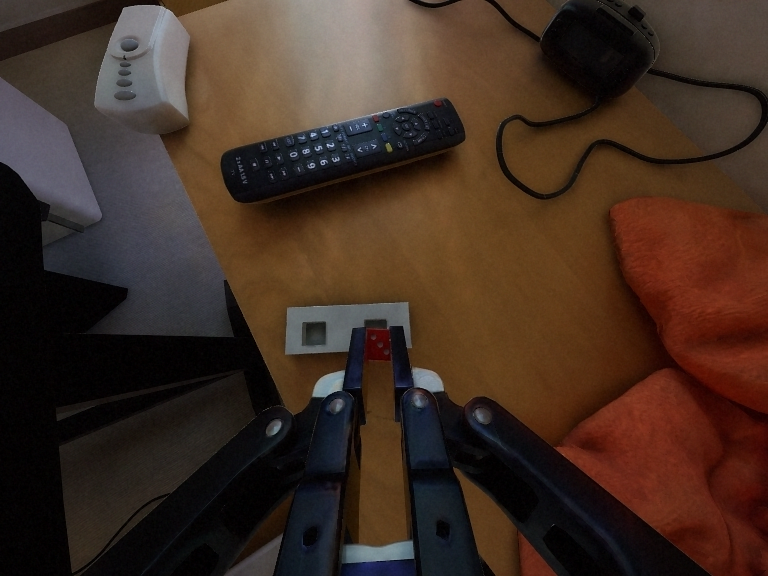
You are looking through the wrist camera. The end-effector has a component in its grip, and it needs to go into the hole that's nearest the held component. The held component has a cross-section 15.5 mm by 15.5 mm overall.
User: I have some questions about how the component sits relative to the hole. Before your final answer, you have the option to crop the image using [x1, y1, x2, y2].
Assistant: [330, 290, 430, 390]
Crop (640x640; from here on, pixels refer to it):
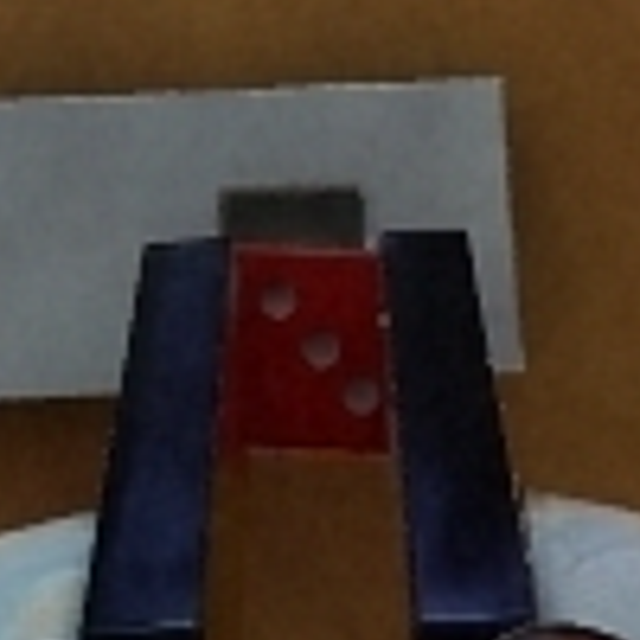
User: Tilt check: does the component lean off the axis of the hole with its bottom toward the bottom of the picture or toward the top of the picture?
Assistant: Down
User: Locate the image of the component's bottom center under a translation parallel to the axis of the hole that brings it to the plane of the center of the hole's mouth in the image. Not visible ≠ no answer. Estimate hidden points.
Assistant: (321, 353)
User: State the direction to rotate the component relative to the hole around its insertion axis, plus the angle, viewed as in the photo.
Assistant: counterclockwise, 6°
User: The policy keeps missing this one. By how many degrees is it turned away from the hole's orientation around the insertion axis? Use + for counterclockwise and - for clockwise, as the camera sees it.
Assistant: -6°
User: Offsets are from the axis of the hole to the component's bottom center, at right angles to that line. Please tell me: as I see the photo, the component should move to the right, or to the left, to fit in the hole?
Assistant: To the left
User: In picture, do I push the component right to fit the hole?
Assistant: No
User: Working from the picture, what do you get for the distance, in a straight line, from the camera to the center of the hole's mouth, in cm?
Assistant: 16.5 cm
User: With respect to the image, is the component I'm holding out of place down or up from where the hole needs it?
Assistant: down
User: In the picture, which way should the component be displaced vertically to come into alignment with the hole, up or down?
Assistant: Up
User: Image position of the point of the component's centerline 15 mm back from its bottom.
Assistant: (319, 345)
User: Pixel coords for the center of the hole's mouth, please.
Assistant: (293, 259)
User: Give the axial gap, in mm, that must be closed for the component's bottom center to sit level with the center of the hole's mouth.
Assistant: Can't tell exactly when looking along the axis: probably 22 to 39 mm. A look from the side would help.
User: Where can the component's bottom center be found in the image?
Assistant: (326, 367)
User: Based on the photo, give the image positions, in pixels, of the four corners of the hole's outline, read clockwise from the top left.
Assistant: (215, 186), (364, 179), (372, 332), (219, 340)
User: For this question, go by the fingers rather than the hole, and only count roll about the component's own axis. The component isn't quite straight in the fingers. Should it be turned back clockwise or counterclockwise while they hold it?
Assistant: It should be turned back counterclockwise, 6 degrees.
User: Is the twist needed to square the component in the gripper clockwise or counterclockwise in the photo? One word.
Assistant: counterclockwise
